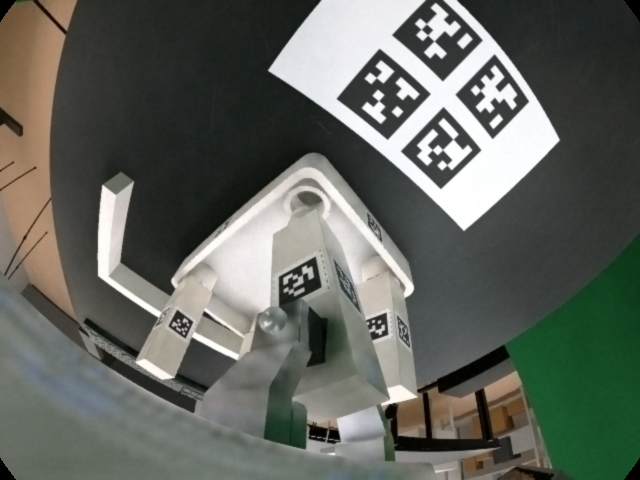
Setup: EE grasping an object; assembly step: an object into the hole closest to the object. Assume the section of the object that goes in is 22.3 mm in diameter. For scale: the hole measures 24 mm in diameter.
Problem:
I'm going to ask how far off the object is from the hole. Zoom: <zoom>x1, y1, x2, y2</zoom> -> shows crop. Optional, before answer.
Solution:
<zoom>210, 170, 380, 340</zoom>
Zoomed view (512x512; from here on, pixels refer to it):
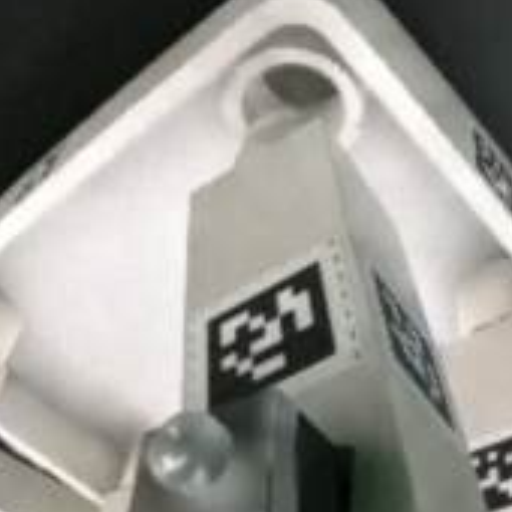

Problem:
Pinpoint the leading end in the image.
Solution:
[285, 147]

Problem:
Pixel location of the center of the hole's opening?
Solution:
[293, 110]

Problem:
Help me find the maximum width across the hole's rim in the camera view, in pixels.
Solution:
104 px

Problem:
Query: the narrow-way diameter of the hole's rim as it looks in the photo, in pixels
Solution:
88 px

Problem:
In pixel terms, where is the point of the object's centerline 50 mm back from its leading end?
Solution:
[306, 285]

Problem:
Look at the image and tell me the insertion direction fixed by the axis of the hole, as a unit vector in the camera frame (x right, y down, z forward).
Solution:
[0.10, -0.59, 0.80]

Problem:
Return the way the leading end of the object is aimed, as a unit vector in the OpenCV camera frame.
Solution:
[-0.12, -0.54, 0.83]

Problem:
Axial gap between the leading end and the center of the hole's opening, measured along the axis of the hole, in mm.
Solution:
11 mm

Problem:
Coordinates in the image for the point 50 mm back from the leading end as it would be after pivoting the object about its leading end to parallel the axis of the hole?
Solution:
[245, 299]

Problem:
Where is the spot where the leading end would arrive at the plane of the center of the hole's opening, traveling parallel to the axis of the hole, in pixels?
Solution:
[291, 123]

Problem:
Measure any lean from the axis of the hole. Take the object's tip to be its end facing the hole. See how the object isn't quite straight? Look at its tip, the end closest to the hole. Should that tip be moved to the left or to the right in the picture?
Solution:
Right

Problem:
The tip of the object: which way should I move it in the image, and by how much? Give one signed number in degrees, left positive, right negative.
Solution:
-11°

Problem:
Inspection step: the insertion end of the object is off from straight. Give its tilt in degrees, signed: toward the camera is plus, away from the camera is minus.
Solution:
-7°

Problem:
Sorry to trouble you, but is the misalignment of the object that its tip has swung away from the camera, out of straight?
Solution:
Yes

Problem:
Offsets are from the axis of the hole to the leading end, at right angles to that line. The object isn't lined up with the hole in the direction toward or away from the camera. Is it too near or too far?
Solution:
Too far

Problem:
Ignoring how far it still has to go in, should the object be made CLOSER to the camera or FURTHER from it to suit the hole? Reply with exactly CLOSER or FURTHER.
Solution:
CLOSER
